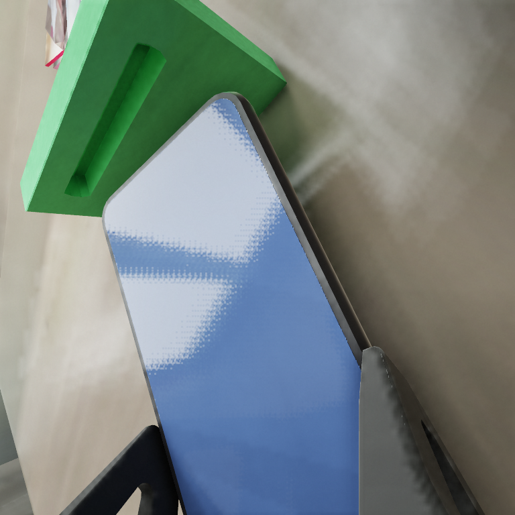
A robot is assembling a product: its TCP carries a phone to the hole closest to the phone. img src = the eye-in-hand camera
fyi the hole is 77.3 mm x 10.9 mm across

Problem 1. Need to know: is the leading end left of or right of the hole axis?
Right
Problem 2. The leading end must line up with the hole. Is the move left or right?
Left
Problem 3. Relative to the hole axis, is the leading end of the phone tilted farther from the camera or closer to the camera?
Closer
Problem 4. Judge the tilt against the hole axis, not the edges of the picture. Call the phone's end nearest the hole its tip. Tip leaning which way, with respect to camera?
Toward the camera.
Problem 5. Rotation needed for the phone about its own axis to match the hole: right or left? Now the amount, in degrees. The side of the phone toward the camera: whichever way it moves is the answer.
Left, 10 degrees
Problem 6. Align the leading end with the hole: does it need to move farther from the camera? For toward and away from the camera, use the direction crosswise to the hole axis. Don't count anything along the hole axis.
Yes
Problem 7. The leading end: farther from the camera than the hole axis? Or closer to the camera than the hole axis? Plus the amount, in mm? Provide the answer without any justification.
Closer, 6.2 mm
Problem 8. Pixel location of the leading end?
[162, 154]
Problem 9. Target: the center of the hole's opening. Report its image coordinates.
[108, 136]
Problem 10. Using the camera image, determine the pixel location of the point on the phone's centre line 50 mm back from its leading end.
[207, 279]
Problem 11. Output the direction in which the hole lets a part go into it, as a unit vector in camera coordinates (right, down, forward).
[-0.39, -0.87, 0.30]
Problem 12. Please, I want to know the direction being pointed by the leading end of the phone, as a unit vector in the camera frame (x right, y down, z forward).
[-0.38, -0.89, 0.27]
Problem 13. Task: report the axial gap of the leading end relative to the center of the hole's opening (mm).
20.1 mm
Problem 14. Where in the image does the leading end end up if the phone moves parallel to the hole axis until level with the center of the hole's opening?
[146, 114]
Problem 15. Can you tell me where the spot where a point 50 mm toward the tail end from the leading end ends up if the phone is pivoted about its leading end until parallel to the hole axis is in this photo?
[208, 277]
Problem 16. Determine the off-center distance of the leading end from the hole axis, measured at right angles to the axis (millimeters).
17.4 mm
